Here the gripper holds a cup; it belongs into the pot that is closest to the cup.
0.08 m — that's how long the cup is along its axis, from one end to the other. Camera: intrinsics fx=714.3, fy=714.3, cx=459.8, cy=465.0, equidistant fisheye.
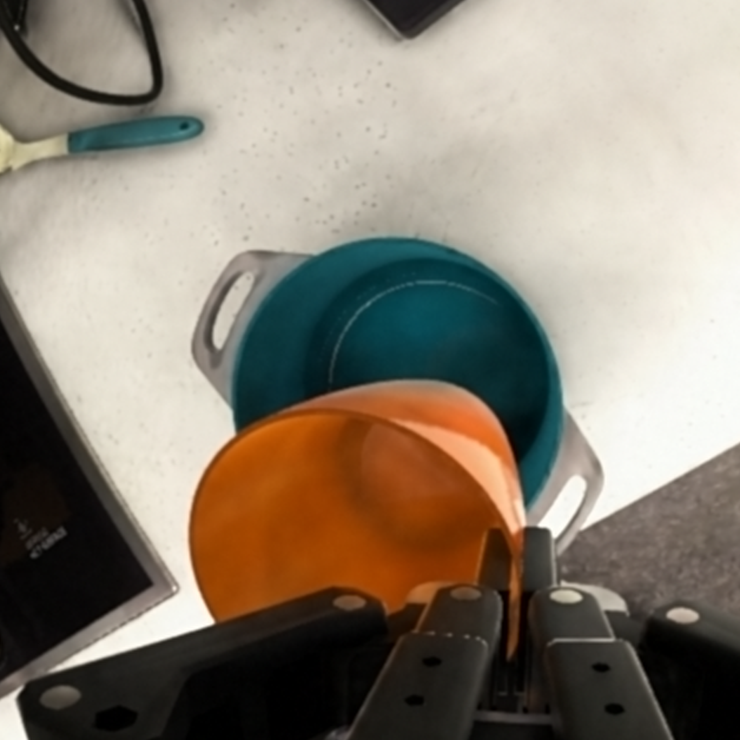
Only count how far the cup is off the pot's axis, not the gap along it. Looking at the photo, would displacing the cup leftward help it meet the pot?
Yes
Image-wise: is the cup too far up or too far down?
Too far down
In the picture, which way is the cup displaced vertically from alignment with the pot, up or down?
Down
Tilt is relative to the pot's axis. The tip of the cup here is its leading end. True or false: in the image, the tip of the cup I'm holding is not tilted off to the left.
True
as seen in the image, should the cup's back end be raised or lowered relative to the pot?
it should be raised.
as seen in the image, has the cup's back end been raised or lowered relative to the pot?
it's been lowered.
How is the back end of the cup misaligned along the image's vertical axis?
Tilted down
